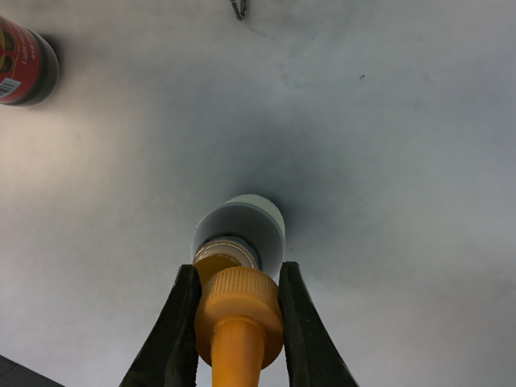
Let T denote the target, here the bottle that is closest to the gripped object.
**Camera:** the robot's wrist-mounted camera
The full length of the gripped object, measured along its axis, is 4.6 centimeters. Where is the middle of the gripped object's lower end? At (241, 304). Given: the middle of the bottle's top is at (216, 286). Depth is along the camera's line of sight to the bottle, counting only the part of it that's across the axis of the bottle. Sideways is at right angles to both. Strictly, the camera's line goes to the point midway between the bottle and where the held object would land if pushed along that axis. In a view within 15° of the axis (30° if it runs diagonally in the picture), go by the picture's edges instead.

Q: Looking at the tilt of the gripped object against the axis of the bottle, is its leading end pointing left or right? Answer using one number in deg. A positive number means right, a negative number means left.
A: -8

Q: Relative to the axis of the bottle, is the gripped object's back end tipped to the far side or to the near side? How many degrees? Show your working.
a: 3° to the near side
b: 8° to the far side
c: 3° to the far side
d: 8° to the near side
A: Leading end at (241, 304)
30 mm back along its center line: (236, 360)
If it were straight, that would be at (228, 342)
The difference has a component of 14.2 px to the far side
At about 3.33 px/mm, that's 14.2 / 3.33 = 4.3 mm
Its back end leans asin(4.3 / 30) = 8° that way, so its leading end points to the near side
=> b
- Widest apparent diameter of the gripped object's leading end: 84 px
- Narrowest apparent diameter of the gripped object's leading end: 74 px
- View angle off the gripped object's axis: 32°
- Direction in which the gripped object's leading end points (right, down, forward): [0.00, -0.25, 0.97]
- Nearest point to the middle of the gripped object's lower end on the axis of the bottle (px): (209, 298)
